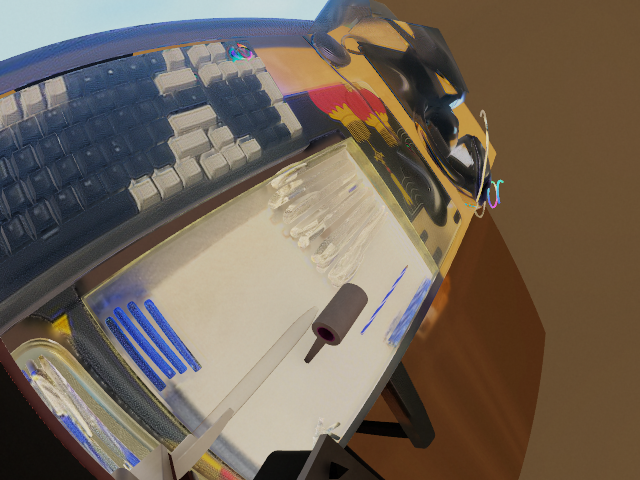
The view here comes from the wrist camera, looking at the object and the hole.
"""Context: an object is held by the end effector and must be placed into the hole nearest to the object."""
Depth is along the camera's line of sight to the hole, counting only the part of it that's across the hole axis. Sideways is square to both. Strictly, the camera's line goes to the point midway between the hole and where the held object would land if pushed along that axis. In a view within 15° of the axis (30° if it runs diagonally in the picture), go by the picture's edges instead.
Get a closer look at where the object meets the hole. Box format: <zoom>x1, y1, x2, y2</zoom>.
<zoom>250, 260, 360, 370</zoom>
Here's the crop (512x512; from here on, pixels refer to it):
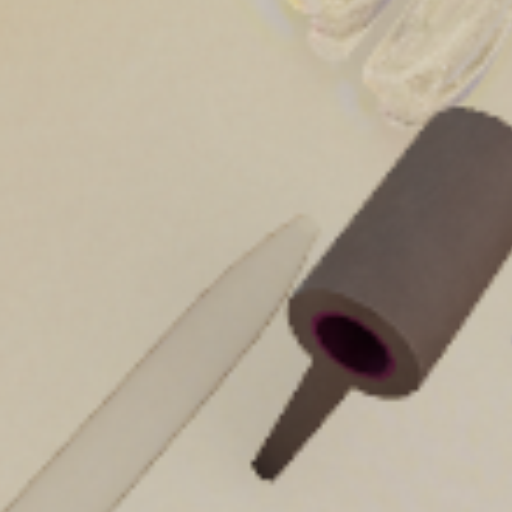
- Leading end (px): [308, 224]
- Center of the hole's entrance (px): [352, 345]
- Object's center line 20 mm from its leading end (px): [220, 326]
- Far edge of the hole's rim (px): [338, 361]
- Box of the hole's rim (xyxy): [316, 315, 389, 375]
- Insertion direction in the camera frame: [0.52, -0.53, 0.67]
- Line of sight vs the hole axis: 60°
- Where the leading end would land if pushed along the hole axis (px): [315, 214]
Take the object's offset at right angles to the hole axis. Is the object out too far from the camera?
No
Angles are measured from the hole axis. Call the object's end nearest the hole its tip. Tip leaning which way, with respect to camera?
Away from the camera.
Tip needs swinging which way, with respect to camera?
Toward the camera.
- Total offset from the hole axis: 25.6 mm
